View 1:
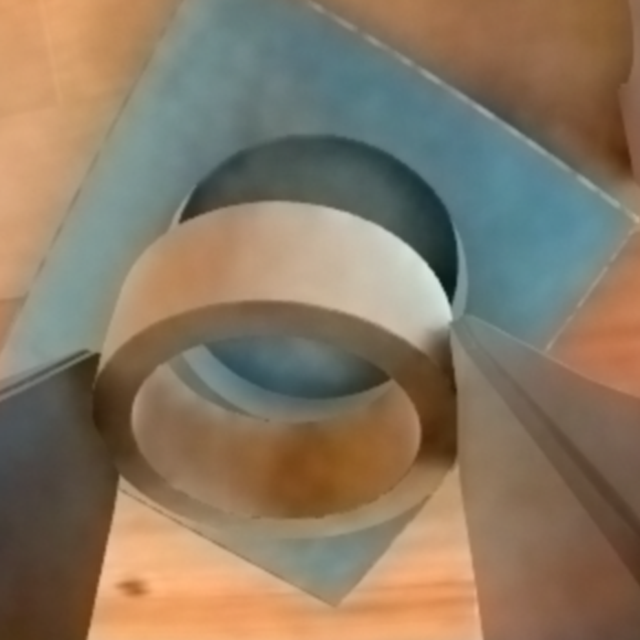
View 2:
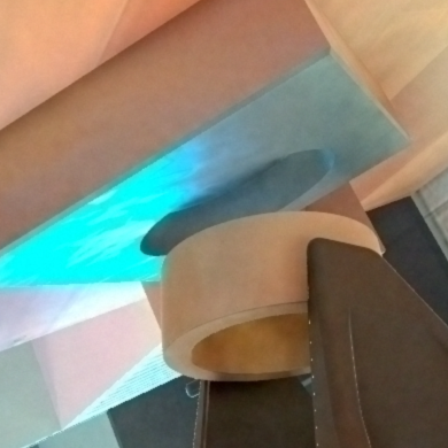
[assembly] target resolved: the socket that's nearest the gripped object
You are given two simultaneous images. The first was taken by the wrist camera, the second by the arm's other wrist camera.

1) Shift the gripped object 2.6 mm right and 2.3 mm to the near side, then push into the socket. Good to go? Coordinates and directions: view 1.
No. Tilt the gripped object's back end 4° left and 23° to the near side, pivoting on its leading end. Then make that move, and guide it straight in.
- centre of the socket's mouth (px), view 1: (312, 288)
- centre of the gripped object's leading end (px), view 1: (283, 338)
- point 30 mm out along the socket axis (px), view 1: (300, 384)
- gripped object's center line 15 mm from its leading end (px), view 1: (274, 438)
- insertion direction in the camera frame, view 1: [0.16, -0.36, 0.92]
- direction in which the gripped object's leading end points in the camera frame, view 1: [0.13, -0.70, 0.70]
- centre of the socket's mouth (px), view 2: (240, 205)
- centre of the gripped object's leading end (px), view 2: (271, 263)
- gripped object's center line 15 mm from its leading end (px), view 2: (281, 345)
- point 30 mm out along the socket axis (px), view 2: (311, 351)
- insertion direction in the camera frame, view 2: [-0.45, -0.84, 0.31]
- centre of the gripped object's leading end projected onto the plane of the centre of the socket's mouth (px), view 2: (241, 199)
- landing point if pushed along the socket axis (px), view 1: (290, 302)
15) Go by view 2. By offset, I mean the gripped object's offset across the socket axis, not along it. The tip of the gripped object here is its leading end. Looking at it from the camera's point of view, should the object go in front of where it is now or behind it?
behind
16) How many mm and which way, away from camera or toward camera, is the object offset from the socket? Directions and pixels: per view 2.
3.4 mm toward the camera.
